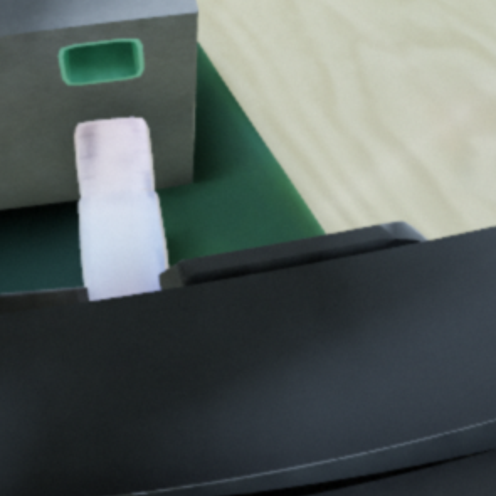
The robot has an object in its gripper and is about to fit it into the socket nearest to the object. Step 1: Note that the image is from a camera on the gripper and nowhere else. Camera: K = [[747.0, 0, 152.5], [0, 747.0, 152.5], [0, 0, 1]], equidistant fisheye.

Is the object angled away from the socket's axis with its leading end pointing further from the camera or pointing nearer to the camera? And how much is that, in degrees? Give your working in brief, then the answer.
Leading end at [110, 128]
30 mm back along its center line: [123, 253]
If it were straight, that would be at [127, 260]
The difference has a component of 6.9 px nearer to the camera
At about 2.37 px/mm, that's 6.9 / 2.37 = 2.9 mm
Its back end leans asin(2.9 / 30) = 6° that way, so its leading end points further from the camera
=> further, 6°
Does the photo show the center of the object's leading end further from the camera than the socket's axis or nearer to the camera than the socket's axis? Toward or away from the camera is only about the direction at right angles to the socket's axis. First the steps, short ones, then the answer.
Leading end at [110, 128], socket at [101, 62]
Gap along the axis ≈ 14.2 mm
Pushed straight in, it lands at [104, 75]
Its miss has a component of 13.0 px further from the camera
Scale that way ≈ 3.02 px/mm
Offset = 13.0 / 3.02 = 4.3 mm
=> further
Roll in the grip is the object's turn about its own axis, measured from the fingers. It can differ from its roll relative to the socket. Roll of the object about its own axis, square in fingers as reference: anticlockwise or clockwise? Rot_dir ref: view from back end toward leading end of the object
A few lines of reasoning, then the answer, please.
Across its leading end, its midline runs from [76, 131] to [145, 125]
Square in the fingers, that would run from [76, 133] to [145, 122]
So it's rolled about 6° clockwise
=> clockwise
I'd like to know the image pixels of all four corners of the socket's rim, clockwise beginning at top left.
[61, 48], [137, 39], [139, 75], [67, 84]
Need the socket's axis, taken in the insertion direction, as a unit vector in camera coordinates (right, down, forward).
[-0.13, -0.83, 0.55]
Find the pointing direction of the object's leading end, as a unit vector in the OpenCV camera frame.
[-0.11, -0.77, 0.63]
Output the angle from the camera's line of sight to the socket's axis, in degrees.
49°
